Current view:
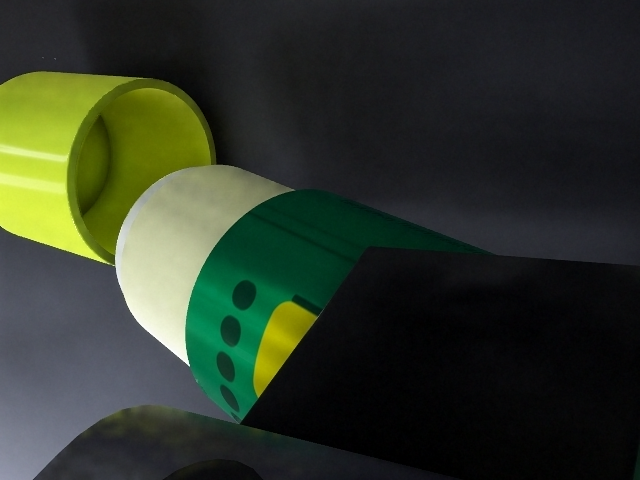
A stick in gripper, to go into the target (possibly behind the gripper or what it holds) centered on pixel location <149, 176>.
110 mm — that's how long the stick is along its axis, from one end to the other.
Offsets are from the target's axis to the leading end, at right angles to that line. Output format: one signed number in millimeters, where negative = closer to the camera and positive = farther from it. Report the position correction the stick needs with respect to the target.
1
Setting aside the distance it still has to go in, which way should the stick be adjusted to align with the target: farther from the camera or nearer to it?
Farther
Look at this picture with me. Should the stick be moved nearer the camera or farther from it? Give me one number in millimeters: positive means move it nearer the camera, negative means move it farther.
-1 mm
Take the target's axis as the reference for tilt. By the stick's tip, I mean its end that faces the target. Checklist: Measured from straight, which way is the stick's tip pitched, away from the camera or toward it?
The tip is pitched 12.5° away from the camera.
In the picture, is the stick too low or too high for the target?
It's too low in the picture.
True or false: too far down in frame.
True
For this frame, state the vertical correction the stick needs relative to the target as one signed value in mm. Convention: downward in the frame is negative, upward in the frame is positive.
+9 mm
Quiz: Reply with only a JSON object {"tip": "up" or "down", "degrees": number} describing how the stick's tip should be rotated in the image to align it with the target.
{"tip": "down", "degrees": 8.5}
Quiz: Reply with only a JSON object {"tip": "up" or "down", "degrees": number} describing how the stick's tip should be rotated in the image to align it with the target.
{"tip": "down", "degrees": 8.5}
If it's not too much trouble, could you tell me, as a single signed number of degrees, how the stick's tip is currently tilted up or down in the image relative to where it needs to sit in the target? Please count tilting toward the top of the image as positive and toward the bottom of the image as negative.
+8.5°
